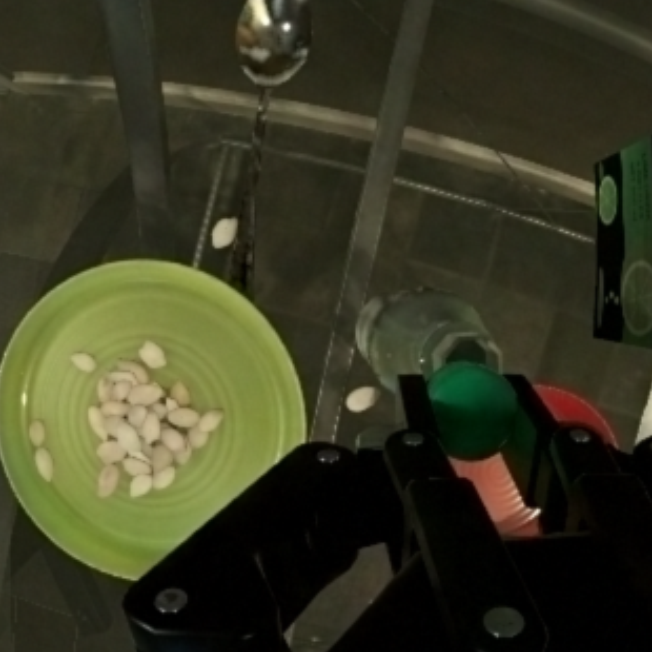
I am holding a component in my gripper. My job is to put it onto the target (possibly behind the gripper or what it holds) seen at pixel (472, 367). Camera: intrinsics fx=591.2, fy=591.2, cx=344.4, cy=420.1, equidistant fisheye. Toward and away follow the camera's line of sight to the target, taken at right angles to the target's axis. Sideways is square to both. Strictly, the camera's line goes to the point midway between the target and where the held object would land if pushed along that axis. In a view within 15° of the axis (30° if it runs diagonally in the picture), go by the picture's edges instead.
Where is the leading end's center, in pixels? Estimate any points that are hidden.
[462, 405]
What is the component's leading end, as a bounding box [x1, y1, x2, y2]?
[418, 360, 505, 449]
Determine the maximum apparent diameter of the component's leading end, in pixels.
90 px
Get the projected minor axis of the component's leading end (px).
87 px
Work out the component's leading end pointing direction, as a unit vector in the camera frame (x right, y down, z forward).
[0.01, -0.18, 0.98]
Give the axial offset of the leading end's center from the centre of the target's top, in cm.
1.00 cm
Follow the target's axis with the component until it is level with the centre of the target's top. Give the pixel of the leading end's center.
[454, 399]
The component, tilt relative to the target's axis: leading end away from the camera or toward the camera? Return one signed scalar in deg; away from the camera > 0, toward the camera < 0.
4
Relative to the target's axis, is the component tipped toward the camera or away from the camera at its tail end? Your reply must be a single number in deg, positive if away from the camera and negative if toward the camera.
-4
